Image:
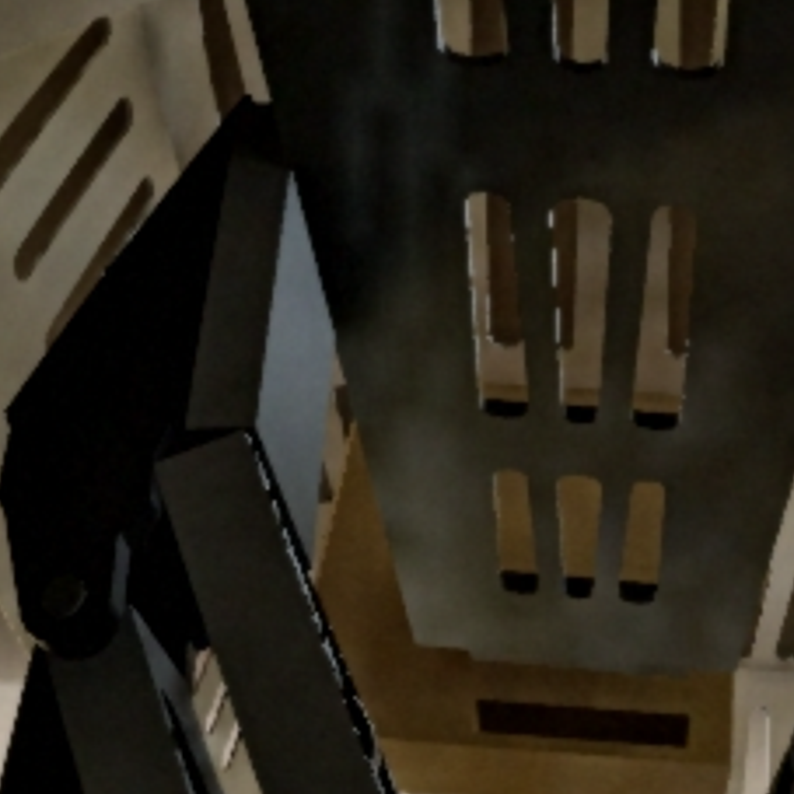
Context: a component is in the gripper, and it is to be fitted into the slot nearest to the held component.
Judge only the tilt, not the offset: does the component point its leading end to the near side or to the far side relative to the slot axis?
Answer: Far side

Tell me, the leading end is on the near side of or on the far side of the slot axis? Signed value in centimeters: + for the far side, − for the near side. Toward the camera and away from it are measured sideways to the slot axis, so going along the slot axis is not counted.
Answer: 0.50

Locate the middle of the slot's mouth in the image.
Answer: x=581, y=723

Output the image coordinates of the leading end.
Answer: x=580, y=654

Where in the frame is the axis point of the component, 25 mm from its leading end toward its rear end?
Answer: x=581, y=596

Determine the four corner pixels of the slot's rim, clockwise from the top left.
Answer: x=476, y=699, x=690, y=715, x=688, y=747, x=472, y=731

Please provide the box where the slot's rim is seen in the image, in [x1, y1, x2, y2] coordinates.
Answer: [472, 699, 690, 747]

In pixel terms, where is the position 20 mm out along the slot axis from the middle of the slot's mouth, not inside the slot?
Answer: x=582, y=664

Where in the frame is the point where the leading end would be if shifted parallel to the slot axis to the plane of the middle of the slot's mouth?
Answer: x=579, y=700
